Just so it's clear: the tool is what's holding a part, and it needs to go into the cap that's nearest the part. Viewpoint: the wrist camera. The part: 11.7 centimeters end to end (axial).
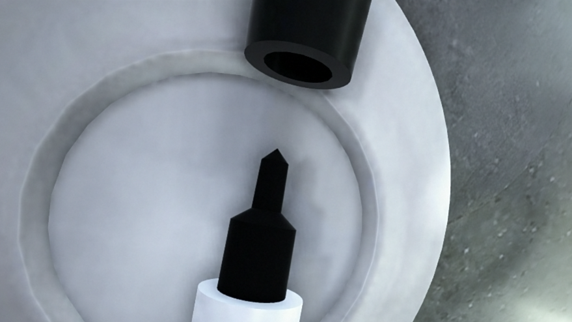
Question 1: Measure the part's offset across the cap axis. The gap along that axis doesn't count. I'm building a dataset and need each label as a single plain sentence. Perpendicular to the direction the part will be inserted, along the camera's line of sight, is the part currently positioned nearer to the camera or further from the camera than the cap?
It is positioned nearer to the camera.

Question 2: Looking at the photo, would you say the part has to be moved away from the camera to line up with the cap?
Yes

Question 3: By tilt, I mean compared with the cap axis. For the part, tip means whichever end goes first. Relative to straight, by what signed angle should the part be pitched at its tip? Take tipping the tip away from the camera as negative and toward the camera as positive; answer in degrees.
+6°

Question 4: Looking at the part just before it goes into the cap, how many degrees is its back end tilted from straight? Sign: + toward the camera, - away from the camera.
+6°
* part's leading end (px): (277, 148)
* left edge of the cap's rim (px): (263, 59)
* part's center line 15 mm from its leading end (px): (259, 251)
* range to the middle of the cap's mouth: 5.2 cm
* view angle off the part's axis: 78°
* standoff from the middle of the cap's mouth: 12.5 mm
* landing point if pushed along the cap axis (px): (295, 56)
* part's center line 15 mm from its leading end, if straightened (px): (257, 249)
